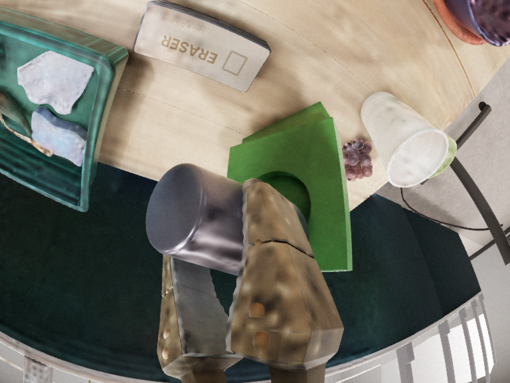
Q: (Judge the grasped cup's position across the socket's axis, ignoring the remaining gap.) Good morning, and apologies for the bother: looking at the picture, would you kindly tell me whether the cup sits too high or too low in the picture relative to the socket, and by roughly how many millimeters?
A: Too low, by 24.0 mm
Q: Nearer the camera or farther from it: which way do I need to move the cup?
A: Farther from it.
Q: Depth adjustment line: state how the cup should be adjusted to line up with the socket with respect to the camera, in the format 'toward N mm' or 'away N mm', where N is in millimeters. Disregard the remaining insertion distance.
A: away 10.0 mm
